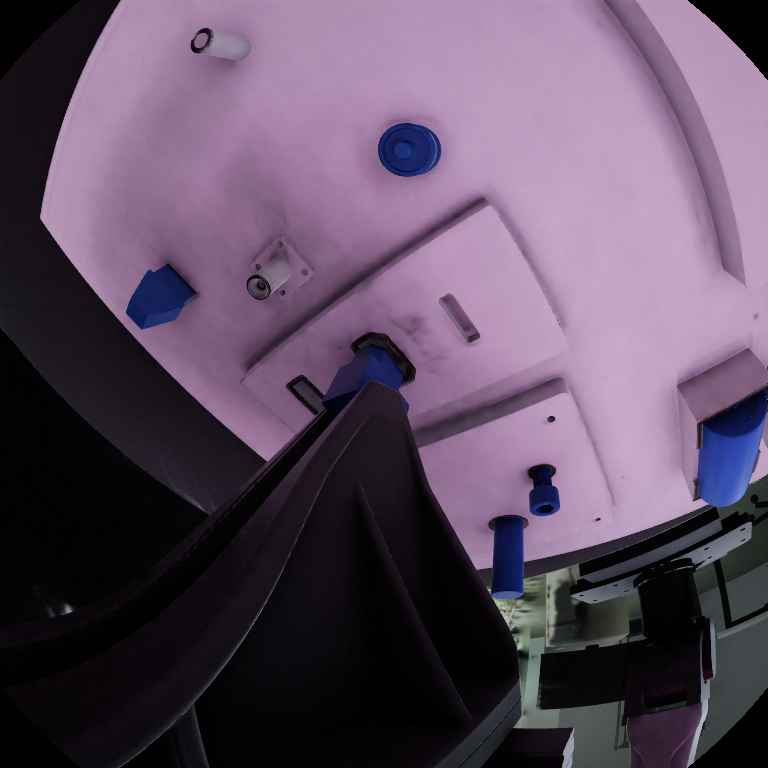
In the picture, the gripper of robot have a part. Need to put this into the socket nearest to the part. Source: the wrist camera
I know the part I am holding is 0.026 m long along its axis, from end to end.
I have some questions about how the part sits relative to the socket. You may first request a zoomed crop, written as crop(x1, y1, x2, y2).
crop(320, 320, 420, 420)
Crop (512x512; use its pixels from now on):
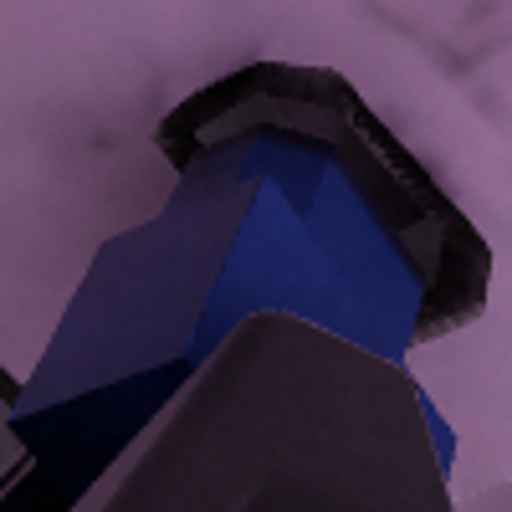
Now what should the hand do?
It's lined up and straight, so slide it straight in.
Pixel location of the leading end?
(323, 234)
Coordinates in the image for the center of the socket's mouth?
(332, 204)
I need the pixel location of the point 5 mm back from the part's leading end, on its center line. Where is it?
(305, 282)
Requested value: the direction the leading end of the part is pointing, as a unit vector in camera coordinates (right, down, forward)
[0.22, -0.62, 0.75]
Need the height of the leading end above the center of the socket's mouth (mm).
3
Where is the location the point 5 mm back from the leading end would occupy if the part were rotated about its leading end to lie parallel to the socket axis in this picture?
(306, 283)
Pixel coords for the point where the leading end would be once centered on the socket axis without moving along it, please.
(322, 231)
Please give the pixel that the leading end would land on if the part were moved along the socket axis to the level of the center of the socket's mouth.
(333, 208)
